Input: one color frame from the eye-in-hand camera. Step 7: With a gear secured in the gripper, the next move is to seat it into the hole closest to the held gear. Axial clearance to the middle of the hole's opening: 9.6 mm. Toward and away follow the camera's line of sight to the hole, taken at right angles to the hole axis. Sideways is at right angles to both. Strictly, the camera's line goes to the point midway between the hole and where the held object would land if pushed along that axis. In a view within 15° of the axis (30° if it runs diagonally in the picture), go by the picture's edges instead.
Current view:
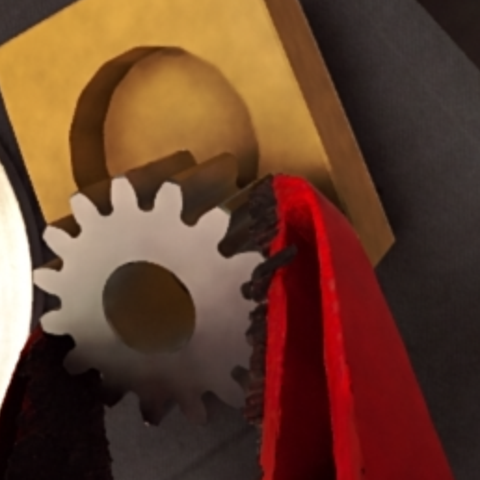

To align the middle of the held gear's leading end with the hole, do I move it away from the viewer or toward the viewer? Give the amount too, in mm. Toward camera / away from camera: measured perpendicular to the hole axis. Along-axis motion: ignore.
Away, 6 mm

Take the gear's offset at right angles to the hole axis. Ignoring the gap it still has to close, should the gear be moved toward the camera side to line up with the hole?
No

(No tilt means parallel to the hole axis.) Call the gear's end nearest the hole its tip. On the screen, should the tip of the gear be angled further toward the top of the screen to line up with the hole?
No

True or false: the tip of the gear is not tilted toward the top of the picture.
False

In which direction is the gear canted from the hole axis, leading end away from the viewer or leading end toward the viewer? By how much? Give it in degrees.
Away, 4°

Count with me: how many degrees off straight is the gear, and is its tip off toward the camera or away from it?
4 degrees, away from the camera.

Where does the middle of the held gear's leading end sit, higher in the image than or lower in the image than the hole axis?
Lower

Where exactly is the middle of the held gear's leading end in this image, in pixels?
(206, 262)

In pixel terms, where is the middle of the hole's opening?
(157, 154)

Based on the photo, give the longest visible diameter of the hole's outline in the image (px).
216 px

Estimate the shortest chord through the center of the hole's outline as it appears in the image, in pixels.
186 px

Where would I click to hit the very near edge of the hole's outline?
(249, 110)

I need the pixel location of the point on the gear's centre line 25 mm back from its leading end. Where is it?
(148, 308)

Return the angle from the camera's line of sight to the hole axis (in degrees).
31°

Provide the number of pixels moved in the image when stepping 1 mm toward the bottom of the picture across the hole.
5.0

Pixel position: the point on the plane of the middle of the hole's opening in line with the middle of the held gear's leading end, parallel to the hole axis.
(228, 249)
